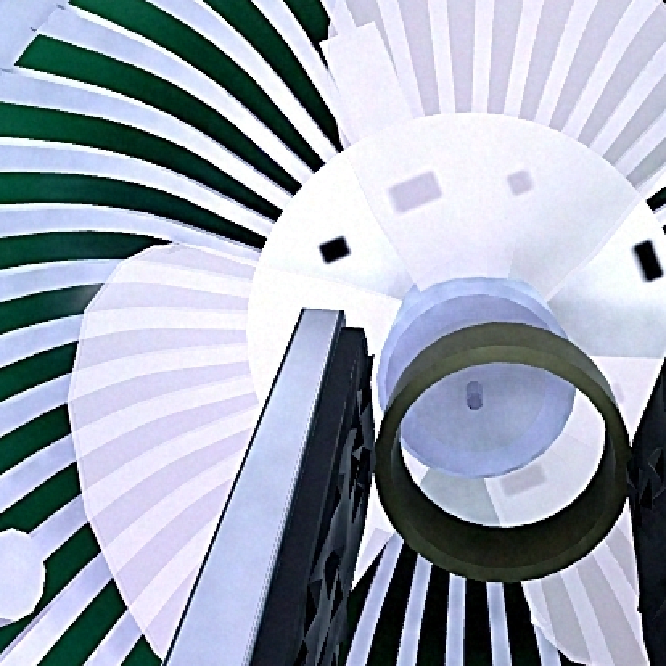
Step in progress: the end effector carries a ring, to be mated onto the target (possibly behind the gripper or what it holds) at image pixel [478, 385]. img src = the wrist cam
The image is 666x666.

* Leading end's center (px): (502, 434)
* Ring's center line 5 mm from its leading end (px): (502, 456)
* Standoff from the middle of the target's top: 19.9 mm
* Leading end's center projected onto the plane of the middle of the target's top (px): (493, 382)
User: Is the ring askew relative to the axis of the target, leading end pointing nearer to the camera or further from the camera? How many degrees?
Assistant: Nearer, 6 degrees
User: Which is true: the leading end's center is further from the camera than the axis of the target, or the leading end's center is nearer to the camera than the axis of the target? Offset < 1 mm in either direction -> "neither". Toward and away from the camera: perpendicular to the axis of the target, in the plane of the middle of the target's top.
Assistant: neither
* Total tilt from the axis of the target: 7 degrees
